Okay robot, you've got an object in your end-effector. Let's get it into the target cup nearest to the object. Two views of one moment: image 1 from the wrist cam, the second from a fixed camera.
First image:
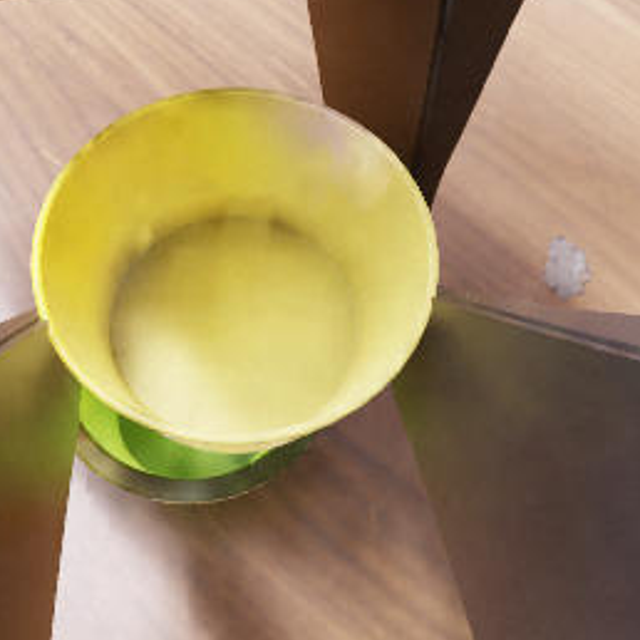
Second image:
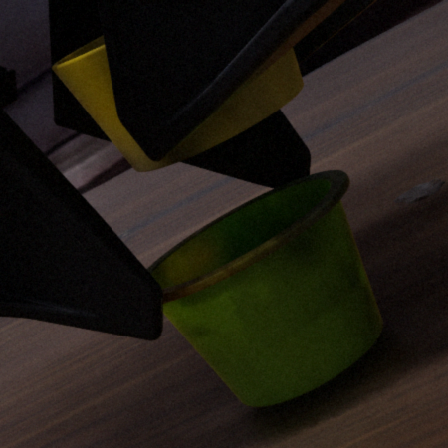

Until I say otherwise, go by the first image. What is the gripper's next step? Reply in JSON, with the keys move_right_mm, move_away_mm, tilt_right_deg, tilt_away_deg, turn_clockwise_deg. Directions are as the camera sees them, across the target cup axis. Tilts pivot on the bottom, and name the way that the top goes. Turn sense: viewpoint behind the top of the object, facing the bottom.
{"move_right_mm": -8.1, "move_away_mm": 3.5, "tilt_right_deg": 1, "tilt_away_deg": 3, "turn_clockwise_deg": 0}
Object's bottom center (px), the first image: (233, 324)
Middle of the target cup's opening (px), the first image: (187, 359)
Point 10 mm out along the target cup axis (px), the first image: (185, 337)
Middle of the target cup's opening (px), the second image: (237, 231)
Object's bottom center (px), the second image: (219, 126)
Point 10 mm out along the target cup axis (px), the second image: (215, 193)
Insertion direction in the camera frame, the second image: [0.46, 0.84, 0.29]
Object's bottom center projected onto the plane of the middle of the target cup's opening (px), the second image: (267, 211)
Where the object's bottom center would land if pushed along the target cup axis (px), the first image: (231, 374)
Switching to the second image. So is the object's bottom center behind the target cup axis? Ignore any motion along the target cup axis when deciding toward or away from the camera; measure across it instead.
Yes
